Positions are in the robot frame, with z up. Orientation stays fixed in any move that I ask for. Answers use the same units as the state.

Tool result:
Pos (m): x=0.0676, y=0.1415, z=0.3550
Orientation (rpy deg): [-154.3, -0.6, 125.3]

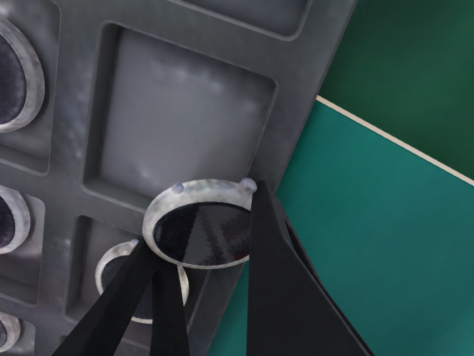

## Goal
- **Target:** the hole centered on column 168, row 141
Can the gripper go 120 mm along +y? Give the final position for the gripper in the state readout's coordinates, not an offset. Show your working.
Now at x=0.0676, y=0.1415, z=0.3550
Move by x=0.0000, y=0.1200, z=0.0000
x: 0.0676 + 0.0000 = 0.0676
y: 0.1415 + 0.1200 = 0.2615
z: 0.3550 + 0.0000 = 0.3550
=> x=0.0676, y=0.2615, z=0.3550
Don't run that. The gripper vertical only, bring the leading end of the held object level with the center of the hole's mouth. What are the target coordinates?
x=0.0676, y=0.1415, z=0.3448
